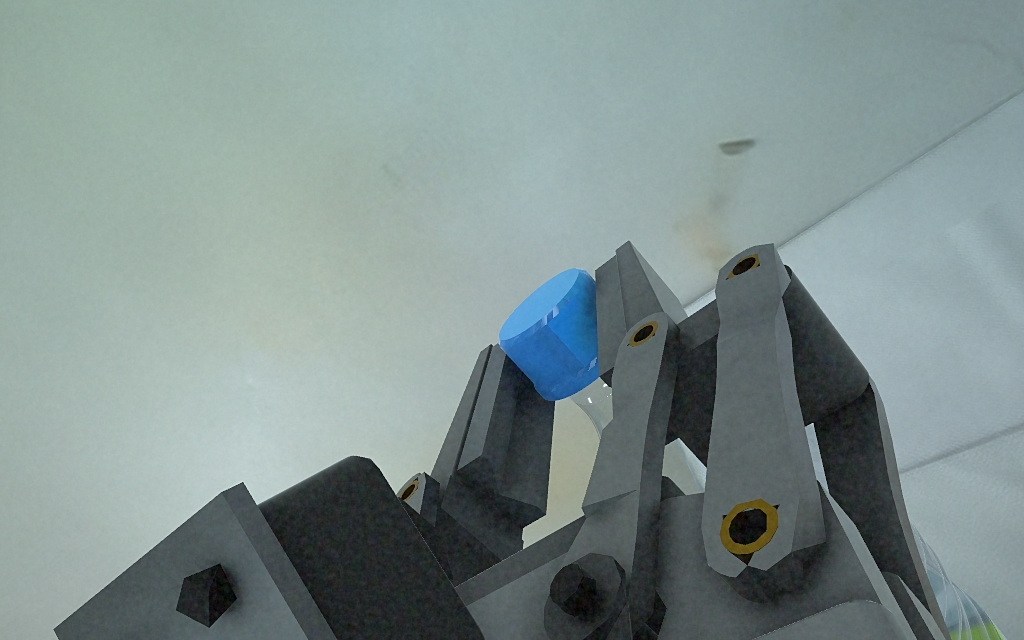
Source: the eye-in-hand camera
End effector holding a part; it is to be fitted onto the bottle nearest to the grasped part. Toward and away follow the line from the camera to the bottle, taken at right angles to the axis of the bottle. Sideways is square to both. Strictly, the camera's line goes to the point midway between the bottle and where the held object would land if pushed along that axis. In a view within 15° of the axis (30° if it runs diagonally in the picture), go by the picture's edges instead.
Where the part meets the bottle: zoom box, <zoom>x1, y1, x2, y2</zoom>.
<zoom>520, 280, 700, 460</zoom>
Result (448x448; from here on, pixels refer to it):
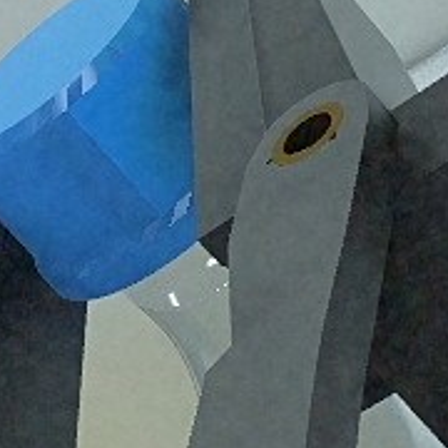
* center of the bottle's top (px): (204, 217)
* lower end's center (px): (164, 193)
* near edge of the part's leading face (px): (206, 234)
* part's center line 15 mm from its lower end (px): (78, 97)
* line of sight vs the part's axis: 69°
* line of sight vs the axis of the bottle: 59°
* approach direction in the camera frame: [0.67, 0.64, 0.37]
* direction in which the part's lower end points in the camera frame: [0.66, 0.72, 0.24]
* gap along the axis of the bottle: 8.6 mm
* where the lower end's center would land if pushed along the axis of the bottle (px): (211, 240)
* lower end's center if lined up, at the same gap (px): (158, 170)
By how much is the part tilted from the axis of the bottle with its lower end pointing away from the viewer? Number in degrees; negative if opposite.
-8
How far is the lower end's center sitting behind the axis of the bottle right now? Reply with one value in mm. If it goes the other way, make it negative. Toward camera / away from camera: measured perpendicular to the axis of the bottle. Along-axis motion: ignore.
-4.7
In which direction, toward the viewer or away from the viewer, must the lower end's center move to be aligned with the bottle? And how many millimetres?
4.7 mm away
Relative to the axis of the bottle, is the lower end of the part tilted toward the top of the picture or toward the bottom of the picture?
down
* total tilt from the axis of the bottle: 9°
